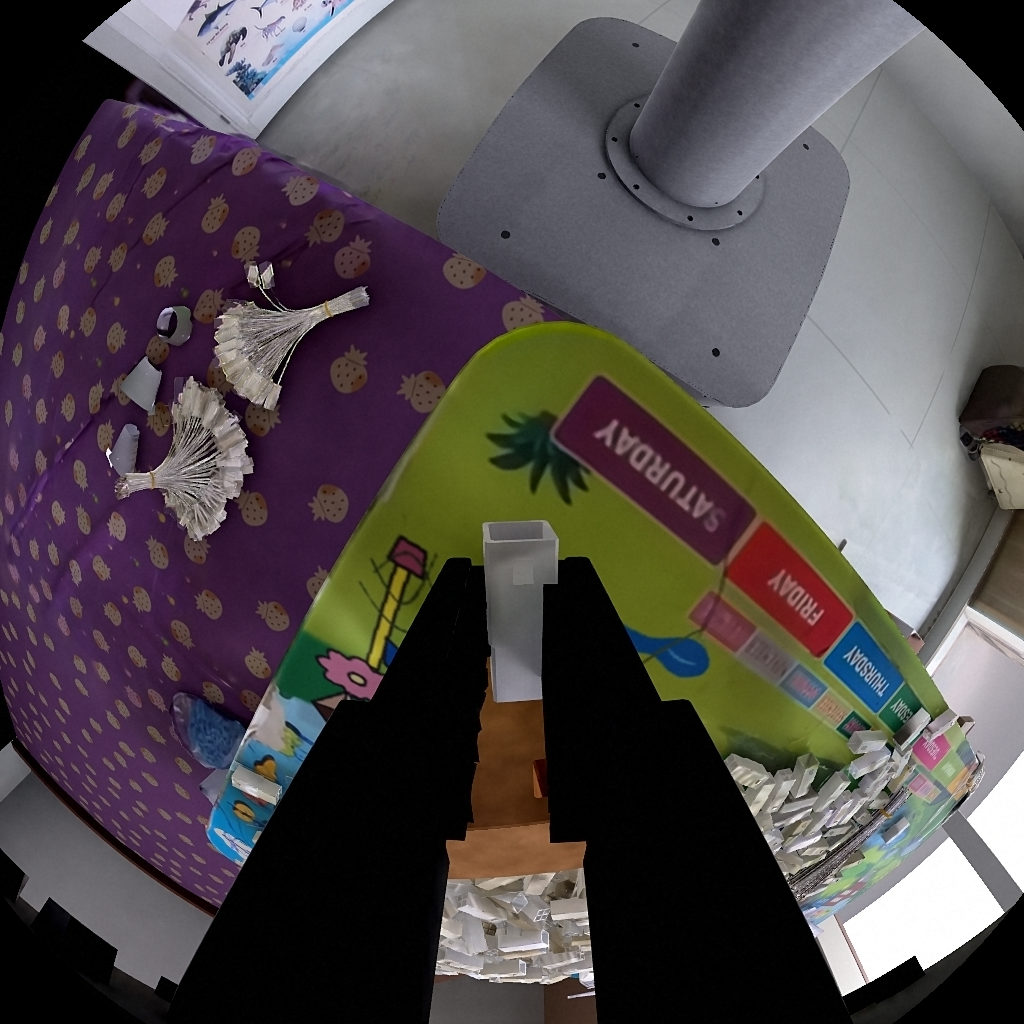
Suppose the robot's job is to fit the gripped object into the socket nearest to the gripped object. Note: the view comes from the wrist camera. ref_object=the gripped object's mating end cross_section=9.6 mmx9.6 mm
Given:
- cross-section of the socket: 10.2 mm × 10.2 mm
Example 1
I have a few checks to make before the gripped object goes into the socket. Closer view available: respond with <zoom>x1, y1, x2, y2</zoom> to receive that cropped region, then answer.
<zoom>300, 450, 750, 900</zoom>
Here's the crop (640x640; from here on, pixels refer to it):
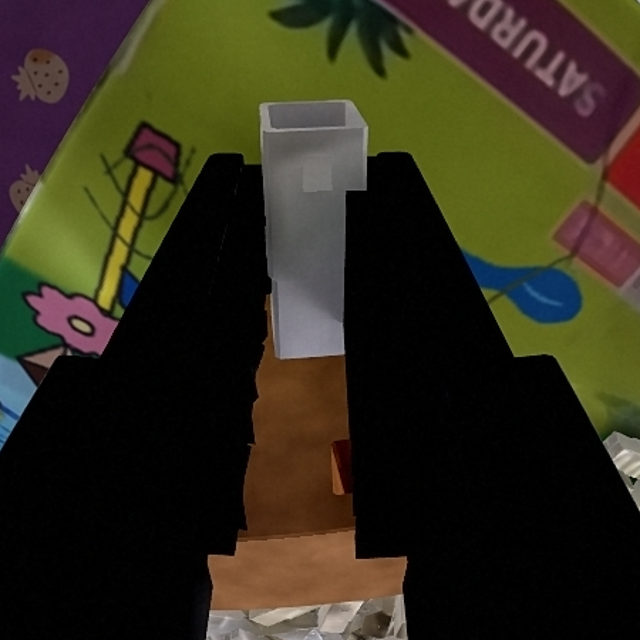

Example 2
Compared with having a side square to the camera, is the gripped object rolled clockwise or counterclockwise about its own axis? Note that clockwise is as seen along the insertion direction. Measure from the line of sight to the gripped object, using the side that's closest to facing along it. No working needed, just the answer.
Counterclockwise

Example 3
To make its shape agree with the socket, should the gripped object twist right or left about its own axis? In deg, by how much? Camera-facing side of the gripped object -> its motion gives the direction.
Left, 6°

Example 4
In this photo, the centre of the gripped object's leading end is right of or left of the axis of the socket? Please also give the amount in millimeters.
Left, 3 mm

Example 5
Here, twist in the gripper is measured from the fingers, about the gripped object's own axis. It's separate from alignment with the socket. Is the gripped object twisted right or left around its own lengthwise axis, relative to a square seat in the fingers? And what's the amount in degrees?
Right, 7°

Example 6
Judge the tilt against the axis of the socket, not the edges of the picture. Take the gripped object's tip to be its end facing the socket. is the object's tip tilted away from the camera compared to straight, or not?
yes

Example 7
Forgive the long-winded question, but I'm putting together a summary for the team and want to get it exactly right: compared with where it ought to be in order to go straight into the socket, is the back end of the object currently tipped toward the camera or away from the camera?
Toward

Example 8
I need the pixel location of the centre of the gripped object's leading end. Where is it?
(312, 332)

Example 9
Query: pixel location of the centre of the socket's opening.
(369, 461)

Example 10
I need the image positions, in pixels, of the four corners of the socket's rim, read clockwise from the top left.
(330, 441), (402, 429), (412, 483), (333, 495)

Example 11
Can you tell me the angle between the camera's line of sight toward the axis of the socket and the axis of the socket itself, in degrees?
41°

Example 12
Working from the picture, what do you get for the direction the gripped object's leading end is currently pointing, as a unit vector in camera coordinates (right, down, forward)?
[0.01, 0.97, 0.25]

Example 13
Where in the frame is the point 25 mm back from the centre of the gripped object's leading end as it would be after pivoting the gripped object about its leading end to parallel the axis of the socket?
(262, 128)

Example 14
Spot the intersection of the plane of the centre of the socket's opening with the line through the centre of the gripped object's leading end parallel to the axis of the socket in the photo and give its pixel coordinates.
(346, 467)

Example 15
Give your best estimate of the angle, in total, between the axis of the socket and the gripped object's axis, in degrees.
11°
